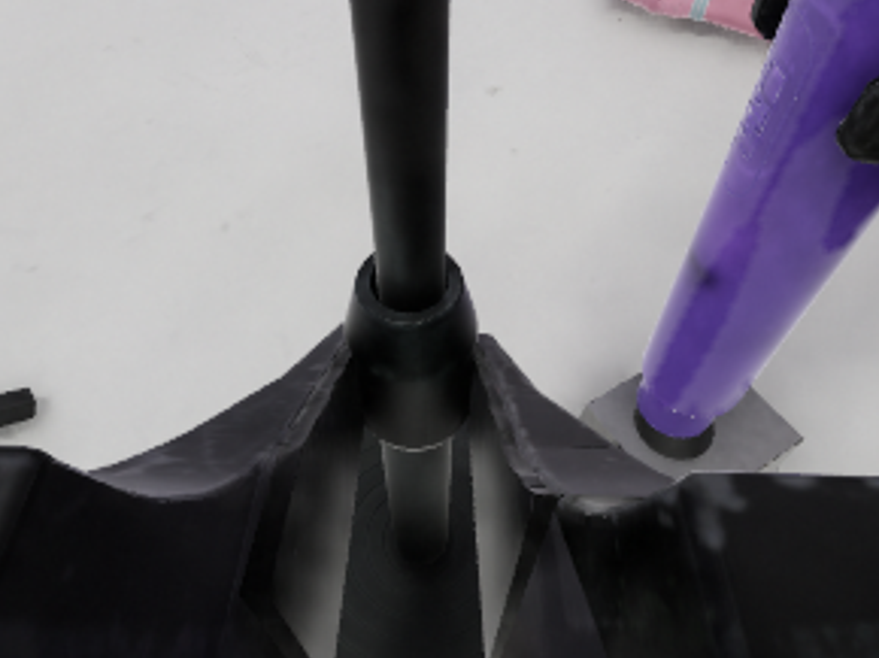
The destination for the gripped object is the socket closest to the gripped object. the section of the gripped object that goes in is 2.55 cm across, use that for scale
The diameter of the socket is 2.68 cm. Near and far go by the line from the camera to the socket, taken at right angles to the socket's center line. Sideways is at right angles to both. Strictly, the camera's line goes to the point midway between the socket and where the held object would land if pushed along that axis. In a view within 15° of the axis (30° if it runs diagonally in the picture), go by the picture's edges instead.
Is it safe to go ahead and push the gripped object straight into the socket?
No. Move the gripped object 2.9 mm to the right and 3.5 mm nearer to the camera. Then push it straight in.
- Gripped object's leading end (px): (673, 404)
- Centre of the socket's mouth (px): (673, 422)
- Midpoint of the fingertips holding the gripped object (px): (829, 13)
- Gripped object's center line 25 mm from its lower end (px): (695, 366)
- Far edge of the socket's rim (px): (690, 394)
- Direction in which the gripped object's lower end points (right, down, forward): [0.00, 0.61, 0.80]
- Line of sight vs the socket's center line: 32°
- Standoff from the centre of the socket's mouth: 4.3 mm
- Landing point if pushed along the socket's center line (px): (670, 410)
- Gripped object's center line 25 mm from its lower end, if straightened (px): (696, 366)
